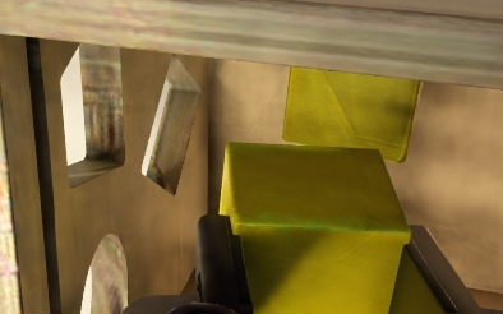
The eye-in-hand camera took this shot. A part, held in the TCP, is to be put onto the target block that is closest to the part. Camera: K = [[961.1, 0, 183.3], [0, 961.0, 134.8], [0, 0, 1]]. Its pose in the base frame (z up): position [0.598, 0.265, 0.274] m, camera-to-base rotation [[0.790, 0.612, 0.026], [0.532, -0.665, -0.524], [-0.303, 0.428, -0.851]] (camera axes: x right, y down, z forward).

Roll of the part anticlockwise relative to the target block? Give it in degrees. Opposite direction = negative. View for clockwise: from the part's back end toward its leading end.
-1
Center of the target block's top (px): (349, 98)

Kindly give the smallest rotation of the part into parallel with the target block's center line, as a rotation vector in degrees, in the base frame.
[8, -16, 0]
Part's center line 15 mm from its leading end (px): (303, 253)
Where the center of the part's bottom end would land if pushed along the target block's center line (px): (329, 124)

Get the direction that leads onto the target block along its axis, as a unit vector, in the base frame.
[0.00, 0.00, -1.00]

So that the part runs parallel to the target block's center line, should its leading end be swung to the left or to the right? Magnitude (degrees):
18° right

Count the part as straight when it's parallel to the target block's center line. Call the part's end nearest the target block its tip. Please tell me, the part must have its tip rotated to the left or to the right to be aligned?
To the right.
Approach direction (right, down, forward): [0.30, -0.43, 0.85]
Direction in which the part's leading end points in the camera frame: [-0.01, -0.48, 0.88]

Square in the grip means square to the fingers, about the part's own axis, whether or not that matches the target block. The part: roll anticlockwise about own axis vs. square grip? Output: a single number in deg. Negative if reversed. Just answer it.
1
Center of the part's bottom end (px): (294, 208)
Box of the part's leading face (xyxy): [213, 140, 380, 271]

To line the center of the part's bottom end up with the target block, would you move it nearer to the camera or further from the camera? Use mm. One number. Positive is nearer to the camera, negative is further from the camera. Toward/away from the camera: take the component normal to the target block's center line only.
8

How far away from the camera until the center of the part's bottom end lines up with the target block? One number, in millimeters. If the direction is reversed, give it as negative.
-8
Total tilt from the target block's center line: 18°
